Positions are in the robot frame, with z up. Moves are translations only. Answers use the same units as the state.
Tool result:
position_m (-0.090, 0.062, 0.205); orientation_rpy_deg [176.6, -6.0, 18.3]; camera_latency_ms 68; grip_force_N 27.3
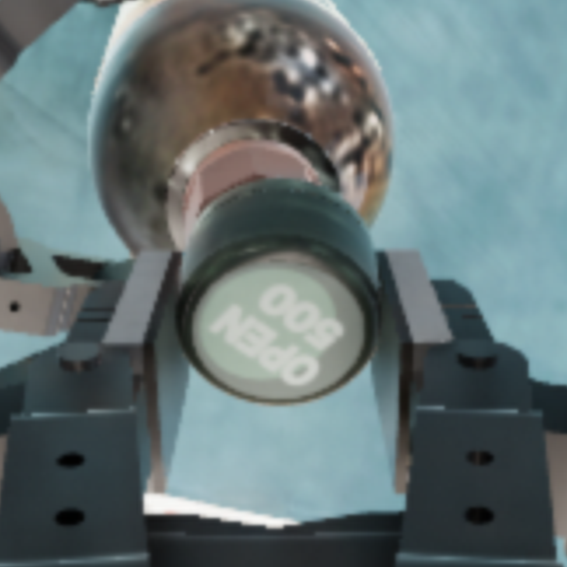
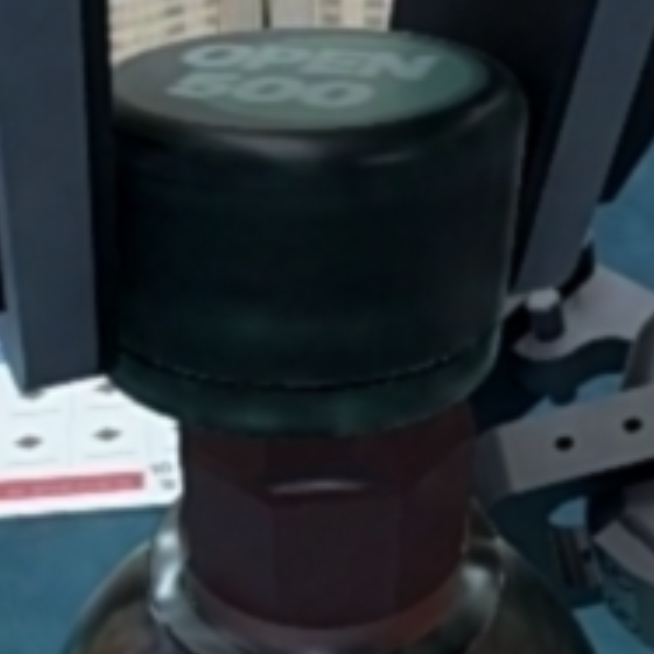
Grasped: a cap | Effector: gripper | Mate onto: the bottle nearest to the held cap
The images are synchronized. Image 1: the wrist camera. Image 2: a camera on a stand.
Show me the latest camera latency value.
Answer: 68 ms

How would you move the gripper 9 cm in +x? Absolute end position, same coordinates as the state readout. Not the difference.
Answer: (0.000, 0.062, 0.205)
